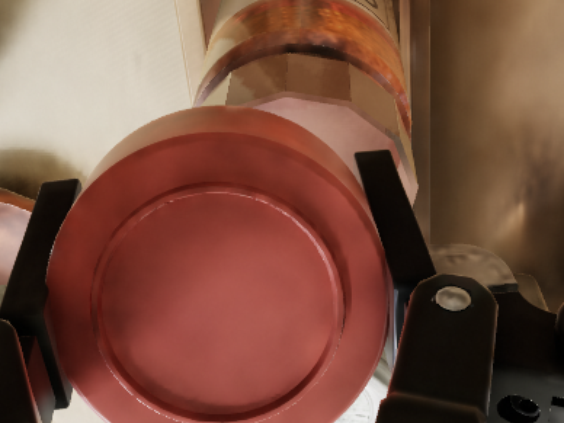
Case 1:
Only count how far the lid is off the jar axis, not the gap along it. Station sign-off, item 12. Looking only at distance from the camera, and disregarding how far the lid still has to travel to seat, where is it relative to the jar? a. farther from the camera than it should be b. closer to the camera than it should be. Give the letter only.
b

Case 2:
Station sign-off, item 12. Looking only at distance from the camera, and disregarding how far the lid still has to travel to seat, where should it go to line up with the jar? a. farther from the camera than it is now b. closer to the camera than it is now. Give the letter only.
a

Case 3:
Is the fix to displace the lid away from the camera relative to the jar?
Yes

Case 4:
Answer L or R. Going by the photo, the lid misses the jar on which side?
L

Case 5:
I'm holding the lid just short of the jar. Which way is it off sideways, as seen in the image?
Left.

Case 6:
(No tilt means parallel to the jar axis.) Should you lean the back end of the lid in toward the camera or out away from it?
away

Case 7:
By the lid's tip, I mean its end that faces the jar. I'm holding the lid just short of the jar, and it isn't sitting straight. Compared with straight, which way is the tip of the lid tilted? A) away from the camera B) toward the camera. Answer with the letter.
A

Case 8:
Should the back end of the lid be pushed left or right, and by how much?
Left, 3°
